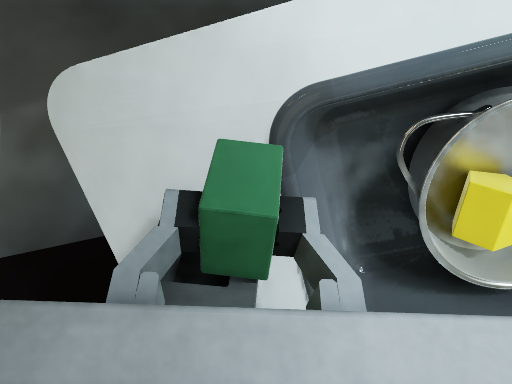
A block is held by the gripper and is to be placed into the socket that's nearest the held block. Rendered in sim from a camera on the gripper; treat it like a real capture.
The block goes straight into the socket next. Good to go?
No. Tilt the block's tail end 3° to the left, pivoting on its leading end. Shift the block 15.8 mm to the left and 2.2 mm further from the camera. Then push it straight in.

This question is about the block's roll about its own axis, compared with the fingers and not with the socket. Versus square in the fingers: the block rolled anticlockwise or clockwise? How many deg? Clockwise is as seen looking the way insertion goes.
Clockwise, 6°

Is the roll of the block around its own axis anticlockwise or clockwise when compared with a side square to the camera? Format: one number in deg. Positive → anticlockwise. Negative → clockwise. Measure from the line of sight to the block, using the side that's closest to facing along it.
-4

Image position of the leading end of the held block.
(240, 239)

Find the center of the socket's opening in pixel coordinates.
(202, 243)

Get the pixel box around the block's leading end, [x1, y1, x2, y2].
[200, 203, 273, 281]

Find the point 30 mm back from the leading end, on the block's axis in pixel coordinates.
(243, 187)

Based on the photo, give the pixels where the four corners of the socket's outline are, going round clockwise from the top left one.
(180, 207), (240, 212), (228, 287), (157, 280)

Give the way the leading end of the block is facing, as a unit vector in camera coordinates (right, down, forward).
[-0.07, 0.72, 0.69]

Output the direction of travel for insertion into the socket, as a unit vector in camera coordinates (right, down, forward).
[-0.02, 0.72, 0.69]

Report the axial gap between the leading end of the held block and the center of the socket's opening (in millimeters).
3.6 mm

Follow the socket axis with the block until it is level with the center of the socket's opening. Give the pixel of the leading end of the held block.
(240, 244)

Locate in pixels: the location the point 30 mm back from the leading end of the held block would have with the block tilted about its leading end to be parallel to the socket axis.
(239, 187)
